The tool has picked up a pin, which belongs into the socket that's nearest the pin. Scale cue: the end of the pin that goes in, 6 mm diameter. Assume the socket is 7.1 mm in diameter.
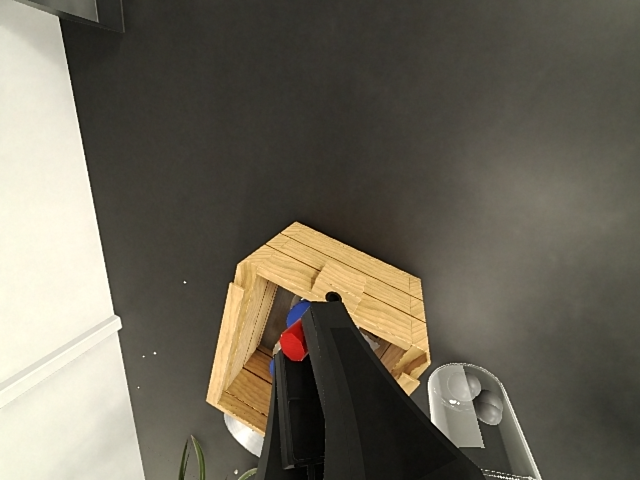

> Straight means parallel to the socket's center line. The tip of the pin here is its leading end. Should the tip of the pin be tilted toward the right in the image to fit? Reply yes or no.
no
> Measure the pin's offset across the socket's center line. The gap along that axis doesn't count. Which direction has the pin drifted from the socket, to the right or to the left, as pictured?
It has drifted to the right.
